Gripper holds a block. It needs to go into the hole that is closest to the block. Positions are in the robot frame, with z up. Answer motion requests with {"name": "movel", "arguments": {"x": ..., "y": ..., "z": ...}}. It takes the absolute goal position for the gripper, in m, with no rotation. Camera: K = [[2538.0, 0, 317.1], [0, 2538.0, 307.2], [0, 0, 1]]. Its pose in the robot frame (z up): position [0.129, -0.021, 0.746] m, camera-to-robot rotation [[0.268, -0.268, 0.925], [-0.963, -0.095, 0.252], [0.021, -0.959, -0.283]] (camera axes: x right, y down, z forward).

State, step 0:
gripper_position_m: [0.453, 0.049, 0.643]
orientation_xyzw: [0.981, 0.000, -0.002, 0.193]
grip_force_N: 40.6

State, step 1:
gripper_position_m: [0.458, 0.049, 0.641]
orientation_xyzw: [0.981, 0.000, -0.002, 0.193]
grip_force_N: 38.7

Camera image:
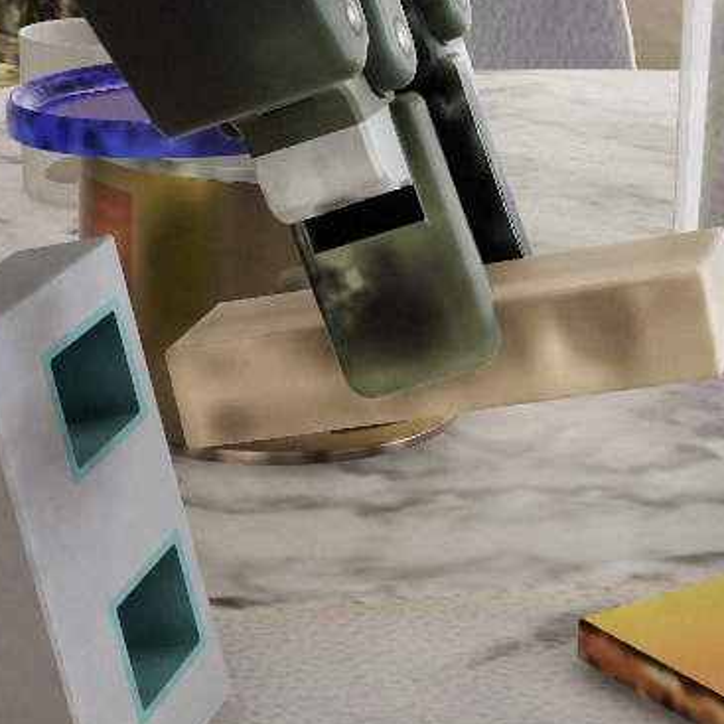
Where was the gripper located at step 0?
[0.453, 0.049, 0.643]

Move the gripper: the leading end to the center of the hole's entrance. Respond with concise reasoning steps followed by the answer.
Now at [0.458, 0.049, 0.641]
Move by [0.003, 0.017, -0.005]
x: 0.458 + 0.003 = 0.461
y: 0.049 + 0.017 = 0.066
z: 0.641 - 0.005 = 0.636
Answer: {"name": "movel", "arguments": {"x": 0.461, "y": 0.066, "z": 0.636}}

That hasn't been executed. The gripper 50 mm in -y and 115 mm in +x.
{"name": "movel", "arguments": {"x": 0.573, "y": -0.001, "z": 0.641}}
